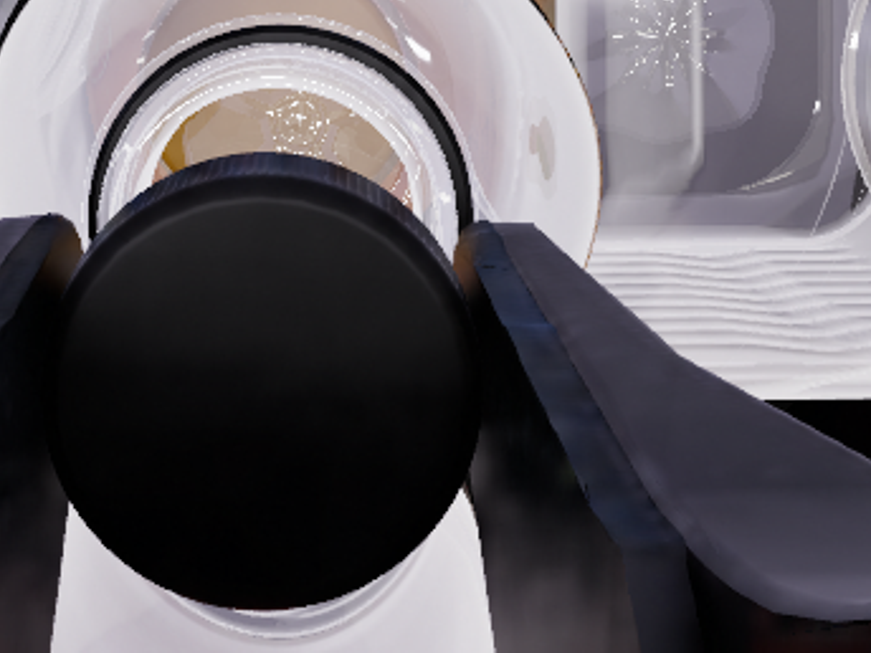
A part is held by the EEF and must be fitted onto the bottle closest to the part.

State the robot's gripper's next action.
Tilt the part's tail end 3° toward the top of the picture, pivoting on its leading end. Shift the part 8.5 mm toward the top of the picture. Then slide it straight on.
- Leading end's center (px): x=265, y=359
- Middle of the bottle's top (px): x=275, y=234
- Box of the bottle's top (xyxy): [107, 66, 444, 402]
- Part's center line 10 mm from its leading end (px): x=261, y=393
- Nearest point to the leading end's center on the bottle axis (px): x=274, y=241
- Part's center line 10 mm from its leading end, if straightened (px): x=260, y=386
